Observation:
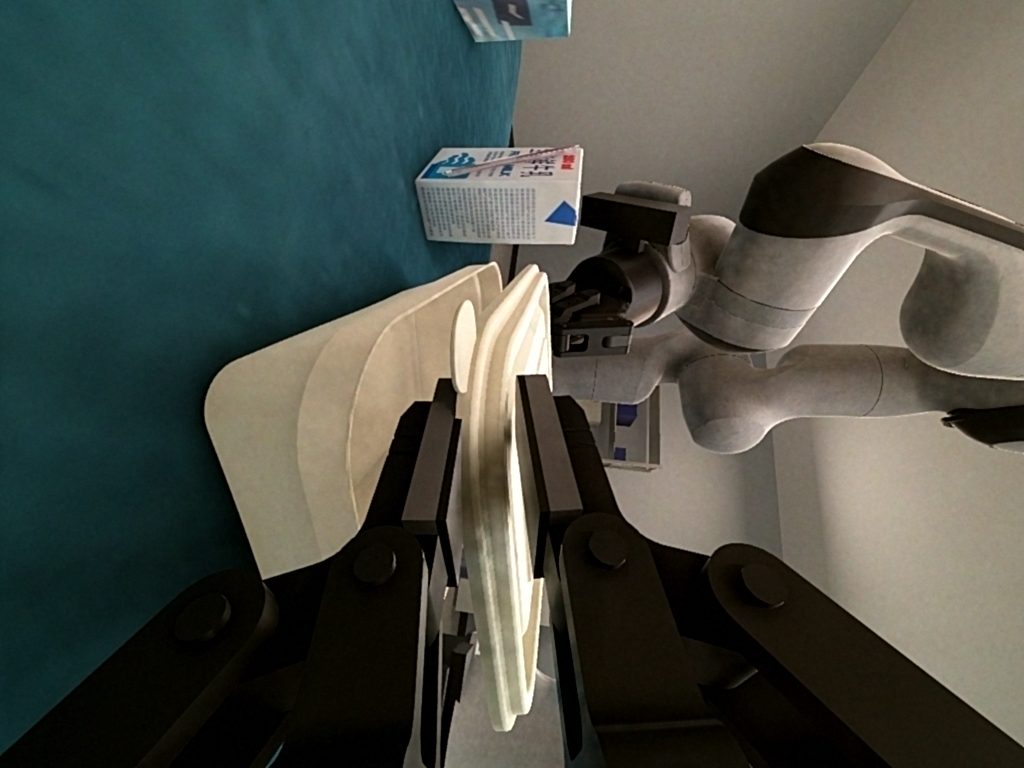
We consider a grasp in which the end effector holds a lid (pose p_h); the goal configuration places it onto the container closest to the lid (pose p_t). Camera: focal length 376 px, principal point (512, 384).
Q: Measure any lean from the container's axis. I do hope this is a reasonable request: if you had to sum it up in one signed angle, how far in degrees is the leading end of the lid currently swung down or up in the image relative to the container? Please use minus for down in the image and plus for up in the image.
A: -5°

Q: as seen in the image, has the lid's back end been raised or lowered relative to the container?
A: it's been raised.

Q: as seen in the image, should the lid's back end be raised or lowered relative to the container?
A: it should be lowered.

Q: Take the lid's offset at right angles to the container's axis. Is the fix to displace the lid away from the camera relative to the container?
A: Yes

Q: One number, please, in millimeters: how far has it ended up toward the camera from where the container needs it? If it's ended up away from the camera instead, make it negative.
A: +7.8 mm

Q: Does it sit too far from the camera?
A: No.

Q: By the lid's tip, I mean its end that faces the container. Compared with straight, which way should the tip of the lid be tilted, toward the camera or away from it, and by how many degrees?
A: Toward the camera, 2°
